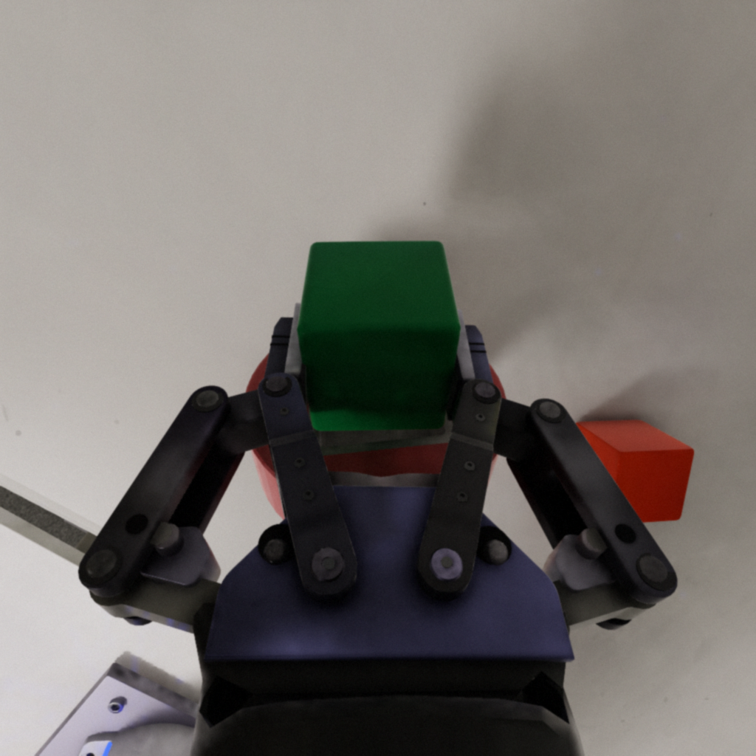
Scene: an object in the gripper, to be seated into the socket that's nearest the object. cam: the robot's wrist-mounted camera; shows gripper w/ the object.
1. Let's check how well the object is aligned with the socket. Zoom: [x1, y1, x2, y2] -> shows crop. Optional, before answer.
[280, 210, 630, 560]
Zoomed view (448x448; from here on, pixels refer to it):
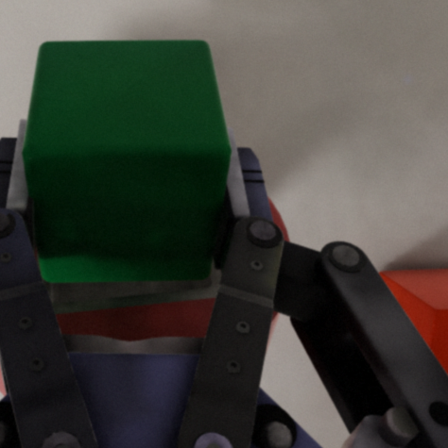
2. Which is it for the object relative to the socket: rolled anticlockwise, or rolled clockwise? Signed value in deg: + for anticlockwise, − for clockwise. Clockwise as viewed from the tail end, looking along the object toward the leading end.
-7
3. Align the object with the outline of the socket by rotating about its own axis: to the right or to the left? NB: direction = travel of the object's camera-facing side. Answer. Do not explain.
Right
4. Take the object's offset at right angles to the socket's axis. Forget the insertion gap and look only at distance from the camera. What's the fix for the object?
Move it away from the camera.
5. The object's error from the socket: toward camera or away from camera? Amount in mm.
Toward camera, 4.4 mm.
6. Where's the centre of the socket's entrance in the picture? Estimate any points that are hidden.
(123, 234)
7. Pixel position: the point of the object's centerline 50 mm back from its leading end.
(125, 89)
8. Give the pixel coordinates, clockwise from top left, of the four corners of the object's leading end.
(53, 169), (194, 168), (210, 283), (41, 285)
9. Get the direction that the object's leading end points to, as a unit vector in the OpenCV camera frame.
[0.00, 0.69, 0.72]
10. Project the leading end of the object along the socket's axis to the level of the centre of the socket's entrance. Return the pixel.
(124, 244)
